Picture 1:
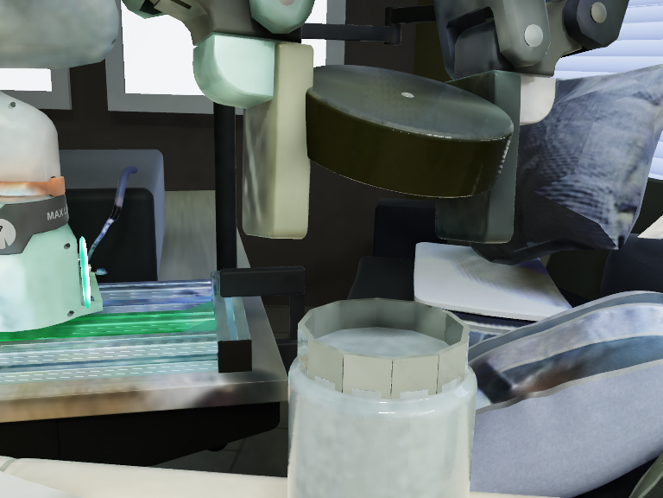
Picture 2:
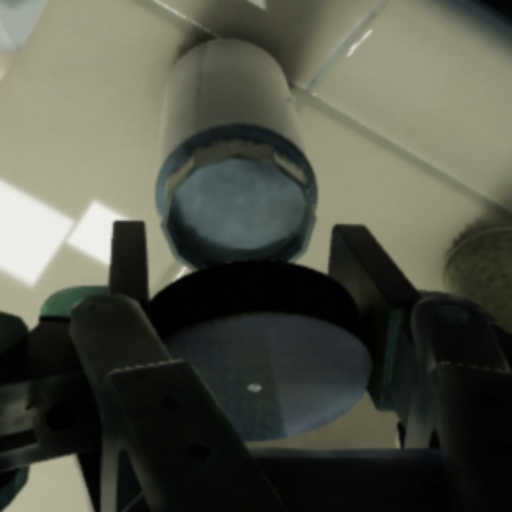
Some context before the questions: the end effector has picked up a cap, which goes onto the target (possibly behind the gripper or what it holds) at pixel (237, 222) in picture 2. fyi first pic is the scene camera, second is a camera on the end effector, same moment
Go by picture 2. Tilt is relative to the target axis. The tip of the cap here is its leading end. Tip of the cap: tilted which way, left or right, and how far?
2° to the left
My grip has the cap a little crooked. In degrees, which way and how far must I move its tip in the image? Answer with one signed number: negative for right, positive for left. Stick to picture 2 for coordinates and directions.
-2°
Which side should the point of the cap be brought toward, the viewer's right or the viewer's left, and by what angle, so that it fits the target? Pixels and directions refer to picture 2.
The viewer's right, 2°
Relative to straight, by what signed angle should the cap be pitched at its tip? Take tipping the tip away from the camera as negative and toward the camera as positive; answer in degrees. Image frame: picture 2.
-16°
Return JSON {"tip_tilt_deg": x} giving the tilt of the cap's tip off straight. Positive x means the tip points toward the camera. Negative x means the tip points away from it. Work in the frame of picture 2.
{"tip_tilt_deg": 16}
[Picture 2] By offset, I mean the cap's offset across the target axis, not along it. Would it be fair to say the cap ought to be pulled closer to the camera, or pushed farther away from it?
pulled
